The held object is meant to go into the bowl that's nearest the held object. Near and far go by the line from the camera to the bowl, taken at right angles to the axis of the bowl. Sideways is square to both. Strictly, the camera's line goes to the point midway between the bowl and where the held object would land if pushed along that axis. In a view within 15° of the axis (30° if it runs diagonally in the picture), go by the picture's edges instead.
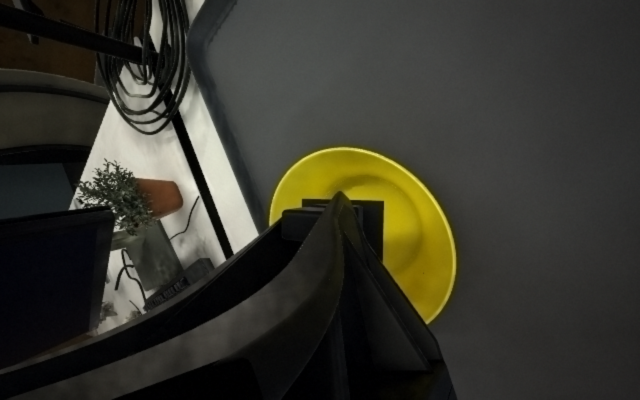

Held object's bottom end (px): (339,249)
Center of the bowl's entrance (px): (340,247)
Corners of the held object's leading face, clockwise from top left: (302,198), (384,200), (382,307), (302,289)
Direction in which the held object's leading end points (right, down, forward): [0.41, -0.04, 0.91]
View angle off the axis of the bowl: 36°
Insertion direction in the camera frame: [0.52, -0.20, 0.83]
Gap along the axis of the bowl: 35 mm
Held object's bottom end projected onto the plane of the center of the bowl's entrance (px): (358,232)

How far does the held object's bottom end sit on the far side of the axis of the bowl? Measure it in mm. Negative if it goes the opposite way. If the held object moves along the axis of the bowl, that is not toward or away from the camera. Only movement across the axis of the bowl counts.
-24

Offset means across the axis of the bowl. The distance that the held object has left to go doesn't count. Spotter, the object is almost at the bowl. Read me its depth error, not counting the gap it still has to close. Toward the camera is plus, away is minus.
+24 mm

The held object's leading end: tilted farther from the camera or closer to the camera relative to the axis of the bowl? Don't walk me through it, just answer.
Farther

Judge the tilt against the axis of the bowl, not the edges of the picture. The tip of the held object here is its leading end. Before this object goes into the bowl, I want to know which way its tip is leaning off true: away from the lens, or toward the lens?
Away from the lens
